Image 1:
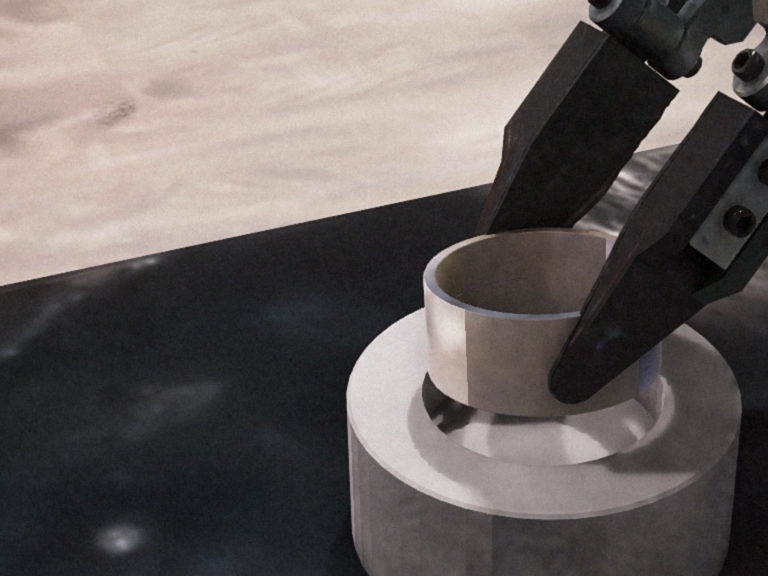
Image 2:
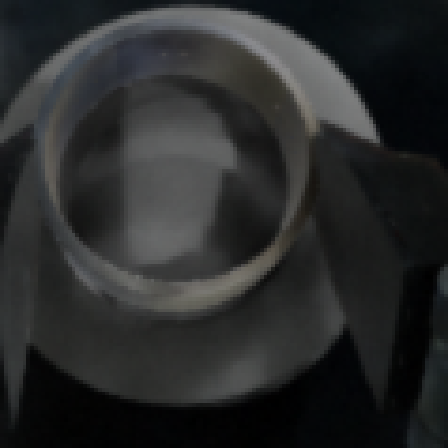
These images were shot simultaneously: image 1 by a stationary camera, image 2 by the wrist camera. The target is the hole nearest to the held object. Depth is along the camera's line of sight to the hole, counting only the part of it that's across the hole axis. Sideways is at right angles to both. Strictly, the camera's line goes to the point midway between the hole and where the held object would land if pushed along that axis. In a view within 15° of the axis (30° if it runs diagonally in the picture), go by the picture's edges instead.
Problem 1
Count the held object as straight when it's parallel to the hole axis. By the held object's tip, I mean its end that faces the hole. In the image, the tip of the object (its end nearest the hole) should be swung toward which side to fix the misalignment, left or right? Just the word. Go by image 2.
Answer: right
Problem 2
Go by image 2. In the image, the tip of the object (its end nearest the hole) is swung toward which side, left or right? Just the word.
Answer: left
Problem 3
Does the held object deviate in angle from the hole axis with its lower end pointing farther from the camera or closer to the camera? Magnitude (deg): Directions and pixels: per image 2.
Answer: Farther, 6°
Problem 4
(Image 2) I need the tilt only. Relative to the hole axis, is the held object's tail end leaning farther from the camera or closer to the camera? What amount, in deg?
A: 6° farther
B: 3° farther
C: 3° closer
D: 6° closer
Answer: D
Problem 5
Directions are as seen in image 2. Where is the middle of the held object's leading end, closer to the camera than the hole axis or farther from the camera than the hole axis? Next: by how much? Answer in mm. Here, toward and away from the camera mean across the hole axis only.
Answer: 0 mm
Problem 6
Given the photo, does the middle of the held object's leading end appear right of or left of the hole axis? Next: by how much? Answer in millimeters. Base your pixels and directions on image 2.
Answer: 0 mm
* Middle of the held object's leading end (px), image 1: (543, 365)
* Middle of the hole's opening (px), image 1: (542, 390)
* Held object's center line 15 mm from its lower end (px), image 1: (542, 292)
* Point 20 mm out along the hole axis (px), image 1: (544, 302)
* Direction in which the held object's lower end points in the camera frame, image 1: [0.05, 0.92, 0.39]
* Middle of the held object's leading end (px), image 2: (173, 183)
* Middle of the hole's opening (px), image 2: (176, 191)
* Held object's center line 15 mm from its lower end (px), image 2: (176, 158)
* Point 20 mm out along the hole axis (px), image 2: (158, 156)
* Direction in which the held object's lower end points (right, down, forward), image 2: [0.03, 0.33, 0.95]
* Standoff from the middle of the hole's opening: 6 mm
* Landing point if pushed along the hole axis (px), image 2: (178, 192)
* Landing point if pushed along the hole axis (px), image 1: (543, 389)
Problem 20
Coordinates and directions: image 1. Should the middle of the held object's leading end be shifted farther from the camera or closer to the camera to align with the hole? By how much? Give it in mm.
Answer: 0 mm
